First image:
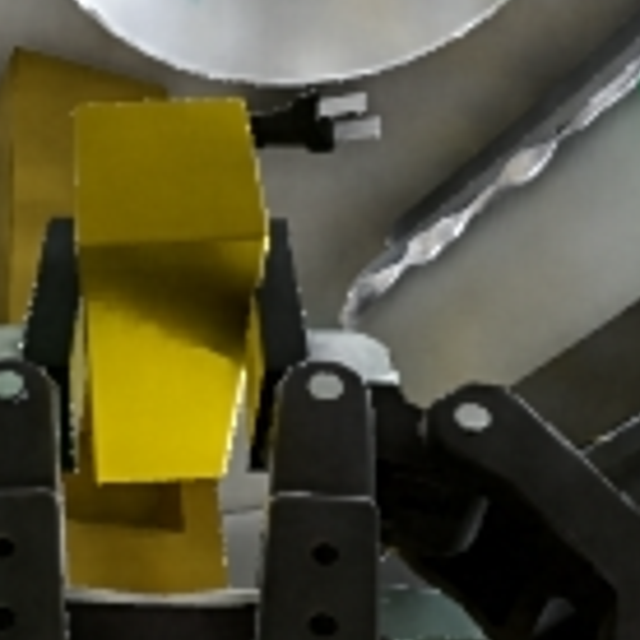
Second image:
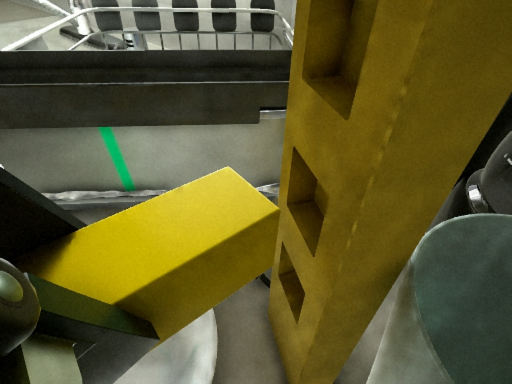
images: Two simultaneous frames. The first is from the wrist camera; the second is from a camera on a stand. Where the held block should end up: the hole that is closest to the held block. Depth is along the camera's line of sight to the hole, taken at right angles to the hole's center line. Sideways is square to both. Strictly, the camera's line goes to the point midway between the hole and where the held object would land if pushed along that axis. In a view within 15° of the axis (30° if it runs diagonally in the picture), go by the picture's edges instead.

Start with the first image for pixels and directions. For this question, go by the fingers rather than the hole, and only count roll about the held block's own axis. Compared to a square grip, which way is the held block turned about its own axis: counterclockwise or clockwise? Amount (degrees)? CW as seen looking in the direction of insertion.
counterclockwise, 4.7°
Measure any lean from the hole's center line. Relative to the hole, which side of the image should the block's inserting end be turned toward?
Left
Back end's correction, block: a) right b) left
a
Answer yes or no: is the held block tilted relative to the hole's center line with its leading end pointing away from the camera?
yes
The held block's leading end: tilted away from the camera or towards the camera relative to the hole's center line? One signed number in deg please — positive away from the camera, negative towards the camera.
16.6
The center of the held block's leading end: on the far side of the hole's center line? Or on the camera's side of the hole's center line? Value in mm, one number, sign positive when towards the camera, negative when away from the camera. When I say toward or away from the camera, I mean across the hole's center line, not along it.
-1
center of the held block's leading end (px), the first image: [156, 422]
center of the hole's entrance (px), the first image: [122, 467]
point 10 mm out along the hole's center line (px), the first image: [140, 449]
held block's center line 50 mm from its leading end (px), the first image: [161, 290]
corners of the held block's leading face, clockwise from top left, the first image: [90, 368], [213, 362], [225, 478], [94, 485]
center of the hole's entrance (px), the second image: [303, 201]
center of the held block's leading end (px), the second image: [252, 216]
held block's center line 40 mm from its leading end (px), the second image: [138, 279]
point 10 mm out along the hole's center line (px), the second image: [276, 206]
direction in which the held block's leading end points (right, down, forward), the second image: [0.78, -0.39, 0.49]
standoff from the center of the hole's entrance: 19 mm
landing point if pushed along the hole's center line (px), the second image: [303, 206]
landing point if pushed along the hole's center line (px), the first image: [121, 459]
